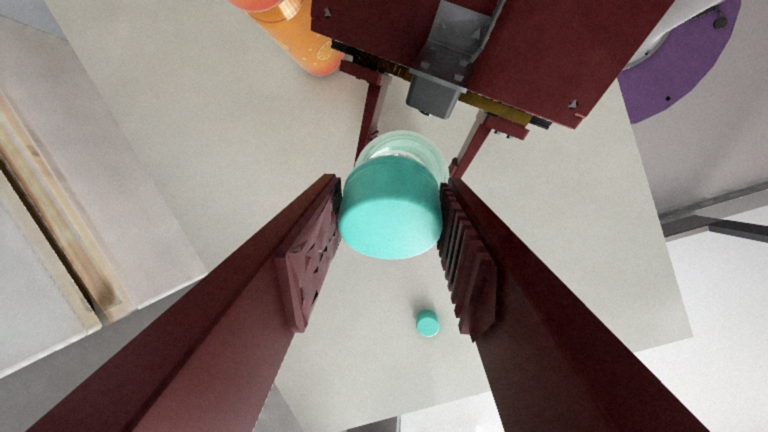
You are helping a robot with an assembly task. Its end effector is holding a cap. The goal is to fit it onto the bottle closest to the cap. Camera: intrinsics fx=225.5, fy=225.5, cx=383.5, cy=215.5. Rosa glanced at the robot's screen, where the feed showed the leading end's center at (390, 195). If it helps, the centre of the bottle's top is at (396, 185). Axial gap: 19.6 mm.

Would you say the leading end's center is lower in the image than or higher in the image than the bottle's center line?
lower

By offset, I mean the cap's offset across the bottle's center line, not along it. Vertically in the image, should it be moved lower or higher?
Higher

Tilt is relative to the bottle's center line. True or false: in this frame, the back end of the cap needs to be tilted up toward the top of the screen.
True

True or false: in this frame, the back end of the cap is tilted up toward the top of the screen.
False

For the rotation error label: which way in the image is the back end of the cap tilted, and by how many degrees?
Right, 2°

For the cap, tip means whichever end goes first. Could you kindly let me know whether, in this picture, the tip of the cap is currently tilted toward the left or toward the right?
The tip is tilted toward the left.
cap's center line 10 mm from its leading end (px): (390, 216)
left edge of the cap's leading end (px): (345, 196)
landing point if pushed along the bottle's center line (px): (394, 190)
